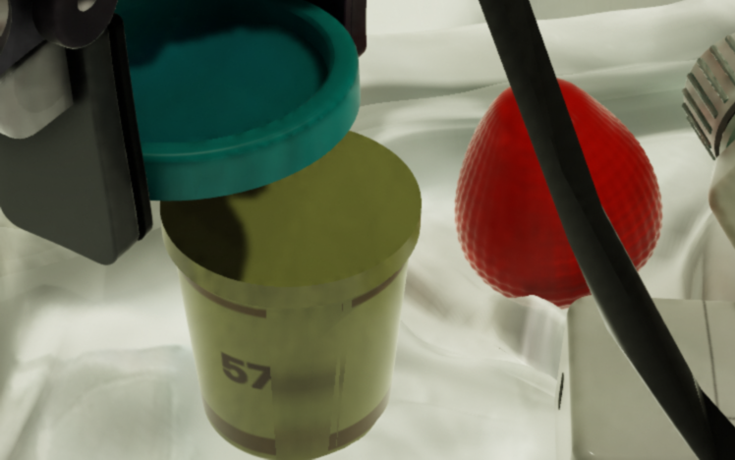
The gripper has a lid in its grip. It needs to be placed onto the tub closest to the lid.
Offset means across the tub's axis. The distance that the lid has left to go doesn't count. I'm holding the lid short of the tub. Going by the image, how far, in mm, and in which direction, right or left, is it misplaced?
15 mm, left

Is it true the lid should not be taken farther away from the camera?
No

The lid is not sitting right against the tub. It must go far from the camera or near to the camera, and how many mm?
Far from the camera, by 13 mm.

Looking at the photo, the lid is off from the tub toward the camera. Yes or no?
Yes

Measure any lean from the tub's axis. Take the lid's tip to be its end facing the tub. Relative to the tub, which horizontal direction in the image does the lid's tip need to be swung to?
Left

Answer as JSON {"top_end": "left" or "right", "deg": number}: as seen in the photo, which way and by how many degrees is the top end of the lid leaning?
{"top_end": "left", "deg": 3}

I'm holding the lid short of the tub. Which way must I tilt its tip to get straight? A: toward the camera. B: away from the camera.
B
